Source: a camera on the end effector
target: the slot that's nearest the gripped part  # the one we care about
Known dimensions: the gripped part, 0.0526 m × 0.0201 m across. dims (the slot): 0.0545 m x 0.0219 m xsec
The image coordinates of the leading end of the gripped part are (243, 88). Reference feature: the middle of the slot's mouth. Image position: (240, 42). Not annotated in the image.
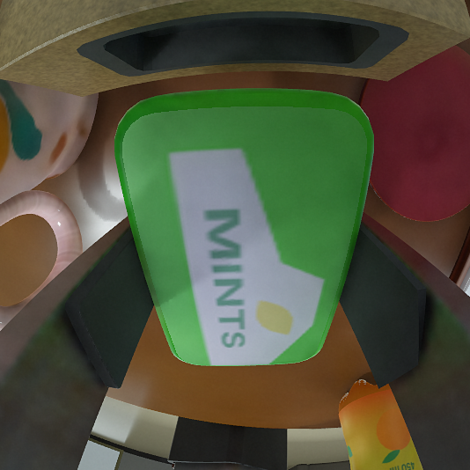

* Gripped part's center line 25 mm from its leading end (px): (245, 198)
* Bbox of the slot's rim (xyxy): [96, 30, 386, 72]
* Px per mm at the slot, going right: 4.8
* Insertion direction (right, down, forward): [-0.02, -0.96, -0.27]
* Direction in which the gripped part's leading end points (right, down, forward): [-0.04, -0.85, -0.52]
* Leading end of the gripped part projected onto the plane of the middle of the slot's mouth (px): (241, 43)
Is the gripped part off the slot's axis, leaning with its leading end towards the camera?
Yes
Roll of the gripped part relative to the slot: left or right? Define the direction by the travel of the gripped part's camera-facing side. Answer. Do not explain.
Right
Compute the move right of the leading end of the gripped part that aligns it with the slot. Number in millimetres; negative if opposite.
-0.3
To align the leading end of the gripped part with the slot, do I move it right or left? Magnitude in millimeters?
0.3 mm left
